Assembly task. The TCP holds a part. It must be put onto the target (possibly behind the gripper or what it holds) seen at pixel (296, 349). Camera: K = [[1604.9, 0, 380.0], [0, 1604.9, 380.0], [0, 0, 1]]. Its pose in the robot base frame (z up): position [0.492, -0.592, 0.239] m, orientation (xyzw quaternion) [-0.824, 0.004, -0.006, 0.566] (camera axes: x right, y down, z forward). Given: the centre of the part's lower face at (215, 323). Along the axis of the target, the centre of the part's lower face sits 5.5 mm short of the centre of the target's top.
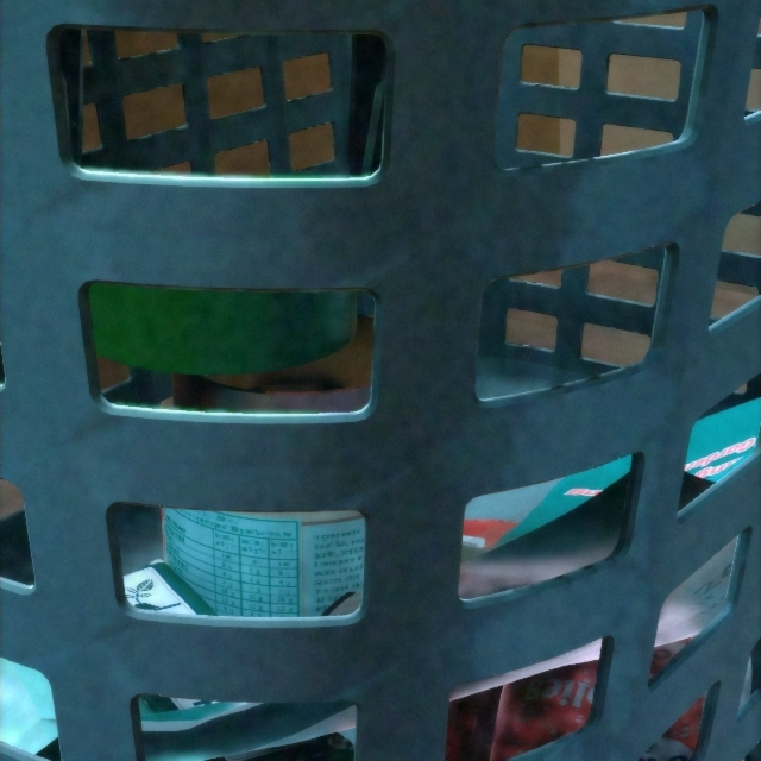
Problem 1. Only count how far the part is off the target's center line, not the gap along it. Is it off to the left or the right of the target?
left
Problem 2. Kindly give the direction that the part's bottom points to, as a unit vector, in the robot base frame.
[-0.03, 0.01, -1.00]
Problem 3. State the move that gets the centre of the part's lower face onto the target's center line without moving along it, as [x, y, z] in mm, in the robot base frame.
[19.3, -2.5, 0.0]
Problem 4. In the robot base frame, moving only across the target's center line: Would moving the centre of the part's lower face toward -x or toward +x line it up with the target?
+x
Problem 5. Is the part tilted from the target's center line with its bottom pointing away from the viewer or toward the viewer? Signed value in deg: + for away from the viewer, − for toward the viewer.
0.7
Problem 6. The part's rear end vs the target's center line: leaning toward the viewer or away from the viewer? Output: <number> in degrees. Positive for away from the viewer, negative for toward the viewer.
-0.7
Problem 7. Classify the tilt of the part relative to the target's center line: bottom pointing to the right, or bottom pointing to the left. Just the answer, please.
left
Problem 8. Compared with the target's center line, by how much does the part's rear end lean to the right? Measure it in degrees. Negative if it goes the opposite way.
1.7
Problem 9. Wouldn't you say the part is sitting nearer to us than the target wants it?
No
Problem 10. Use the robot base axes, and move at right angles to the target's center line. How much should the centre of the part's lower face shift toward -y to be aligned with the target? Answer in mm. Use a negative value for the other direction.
2.5
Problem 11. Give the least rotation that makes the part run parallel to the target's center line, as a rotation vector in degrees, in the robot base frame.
[-1, -2, 0]
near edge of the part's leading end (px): (212, 375)
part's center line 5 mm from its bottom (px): (214, 303)
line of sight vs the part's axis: 70.2 deg
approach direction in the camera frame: [-0.01, 0.93, 0.36]
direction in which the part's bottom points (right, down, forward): [-0.04, 0.93, 0.37]
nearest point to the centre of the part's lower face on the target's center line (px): (296, 327)
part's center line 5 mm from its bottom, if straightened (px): (214, 303)
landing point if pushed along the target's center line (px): (215, 345)
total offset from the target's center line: 19.5 mm
